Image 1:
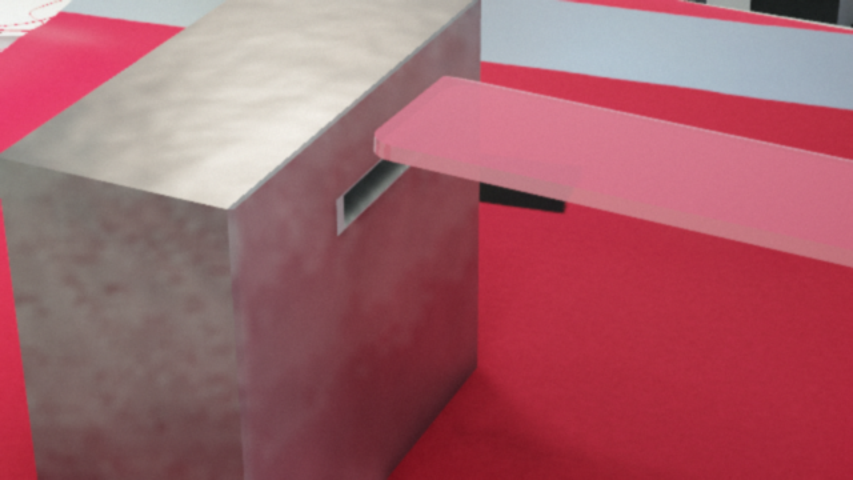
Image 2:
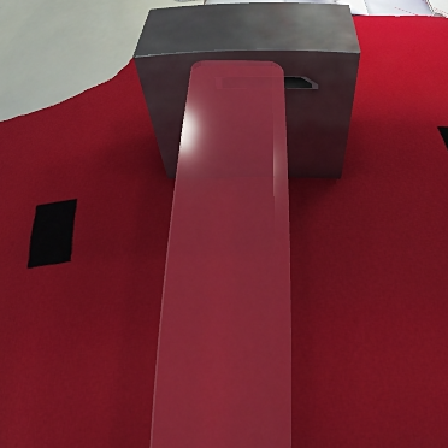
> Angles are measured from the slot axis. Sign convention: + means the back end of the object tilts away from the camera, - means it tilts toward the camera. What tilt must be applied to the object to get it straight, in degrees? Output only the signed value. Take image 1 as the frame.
-1.6

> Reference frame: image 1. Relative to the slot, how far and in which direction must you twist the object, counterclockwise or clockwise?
Twist it 3.4° counterclockwise.

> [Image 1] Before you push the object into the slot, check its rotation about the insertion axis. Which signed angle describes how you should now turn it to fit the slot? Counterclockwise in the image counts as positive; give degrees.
+3.4°

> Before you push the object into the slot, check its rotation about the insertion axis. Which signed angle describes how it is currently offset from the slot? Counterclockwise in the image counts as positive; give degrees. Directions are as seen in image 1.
-3.4°

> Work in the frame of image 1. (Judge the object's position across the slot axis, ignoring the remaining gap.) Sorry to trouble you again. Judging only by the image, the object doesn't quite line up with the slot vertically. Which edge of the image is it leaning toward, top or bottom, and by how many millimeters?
Top, 9.4 mm

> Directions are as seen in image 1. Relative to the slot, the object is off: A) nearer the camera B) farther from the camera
A

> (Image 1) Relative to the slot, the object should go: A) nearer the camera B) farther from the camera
B

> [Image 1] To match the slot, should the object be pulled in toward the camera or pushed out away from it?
Pushed out
